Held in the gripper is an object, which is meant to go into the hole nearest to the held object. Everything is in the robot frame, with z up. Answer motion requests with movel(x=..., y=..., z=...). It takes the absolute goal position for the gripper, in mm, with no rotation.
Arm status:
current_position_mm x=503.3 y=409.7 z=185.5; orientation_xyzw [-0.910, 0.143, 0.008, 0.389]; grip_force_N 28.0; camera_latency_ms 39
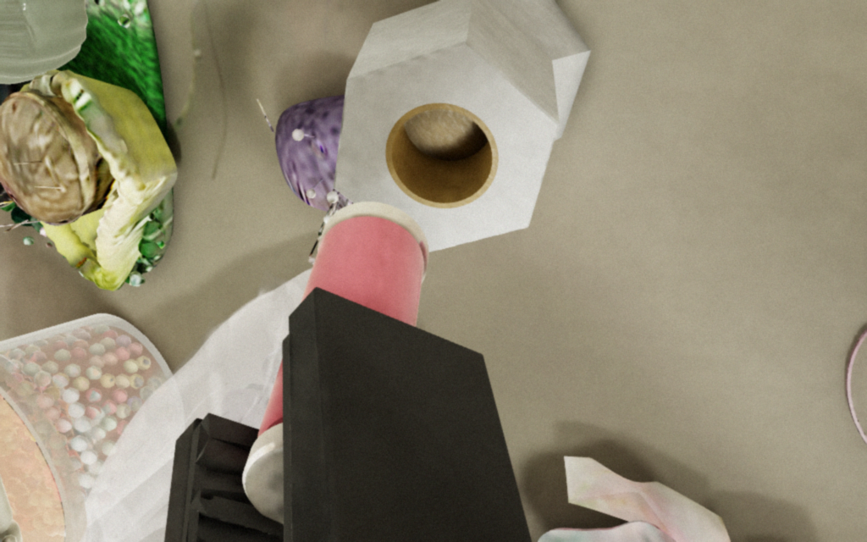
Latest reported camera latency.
39 ms
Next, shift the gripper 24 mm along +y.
movel(x=503.3, y=433.7, z=185.5)
